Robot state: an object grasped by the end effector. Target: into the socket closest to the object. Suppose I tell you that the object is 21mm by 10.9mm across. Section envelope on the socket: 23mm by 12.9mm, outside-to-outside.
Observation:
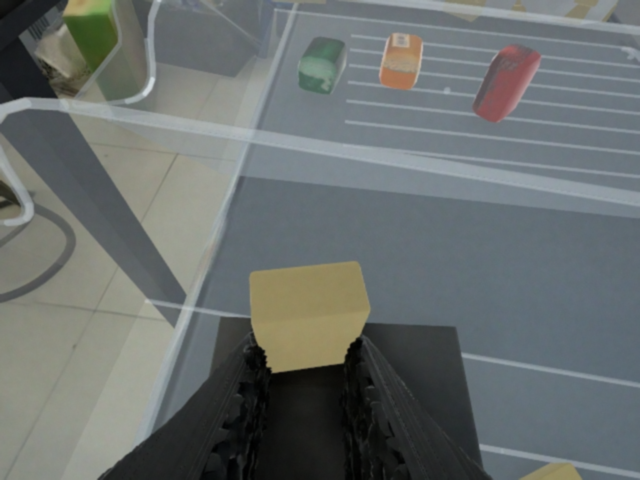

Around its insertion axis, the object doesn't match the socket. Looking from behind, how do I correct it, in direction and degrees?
Clockwise by 10°

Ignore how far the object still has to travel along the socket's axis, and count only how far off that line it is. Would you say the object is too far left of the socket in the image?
Yes

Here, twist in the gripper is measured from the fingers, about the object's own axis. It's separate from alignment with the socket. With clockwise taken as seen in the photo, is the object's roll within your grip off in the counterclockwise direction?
Yes

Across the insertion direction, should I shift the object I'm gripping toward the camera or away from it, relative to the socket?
I should shift it toward the camera.

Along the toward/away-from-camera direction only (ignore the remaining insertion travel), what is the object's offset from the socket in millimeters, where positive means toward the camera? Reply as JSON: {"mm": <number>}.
{"mm": -1.9}
